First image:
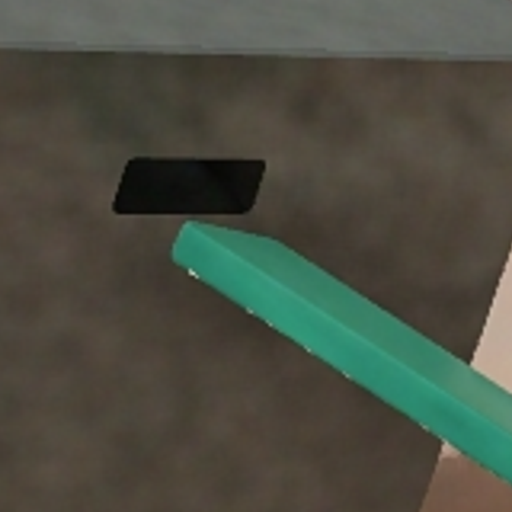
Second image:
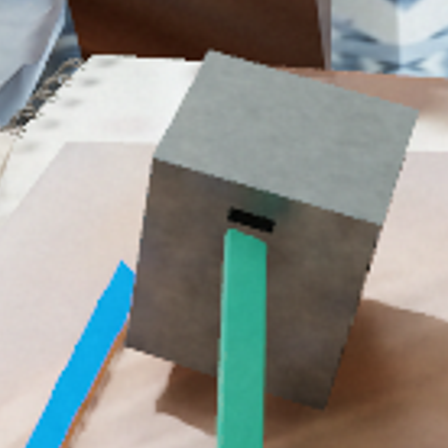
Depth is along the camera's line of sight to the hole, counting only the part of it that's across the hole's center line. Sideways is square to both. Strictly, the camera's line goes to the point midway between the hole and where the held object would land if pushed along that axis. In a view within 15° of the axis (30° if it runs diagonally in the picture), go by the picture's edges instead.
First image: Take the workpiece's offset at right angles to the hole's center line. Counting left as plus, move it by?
-1.3 mm

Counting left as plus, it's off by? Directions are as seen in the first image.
1.3 mm

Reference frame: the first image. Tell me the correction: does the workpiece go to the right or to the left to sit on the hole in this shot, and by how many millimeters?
To the right, 1.3 millimeters

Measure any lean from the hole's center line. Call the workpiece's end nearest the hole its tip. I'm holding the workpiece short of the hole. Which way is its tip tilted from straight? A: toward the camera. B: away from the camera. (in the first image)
A

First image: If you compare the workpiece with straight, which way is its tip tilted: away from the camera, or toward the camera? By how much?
Toward the camera, 10 degrees

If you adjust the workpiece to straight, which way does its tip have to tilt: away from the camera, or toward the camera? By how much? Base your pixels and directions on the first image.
Away from the camera, 10 degrees

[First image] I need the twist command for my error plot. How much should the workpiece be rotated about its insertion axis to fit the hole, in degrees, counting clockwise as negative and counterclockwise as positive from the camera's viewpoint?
15°

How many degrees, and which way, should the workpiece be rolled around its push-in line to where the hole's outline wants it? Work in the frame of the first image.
15° counterclockwise.

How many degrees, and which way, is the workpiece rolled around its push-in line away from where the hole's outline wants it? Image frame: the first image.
15° clockwise.

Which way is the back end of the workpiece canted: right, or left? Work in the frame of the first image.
It's canted right.

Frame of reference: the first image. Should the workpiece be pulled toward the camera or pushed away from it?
pulled

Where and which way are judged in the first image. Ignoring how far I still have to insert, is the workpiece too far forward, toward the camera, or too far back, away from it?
It's too far back.

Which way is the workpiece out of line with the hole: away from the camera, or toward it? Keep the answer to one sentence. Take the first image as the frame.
It is out of line away from the camera.
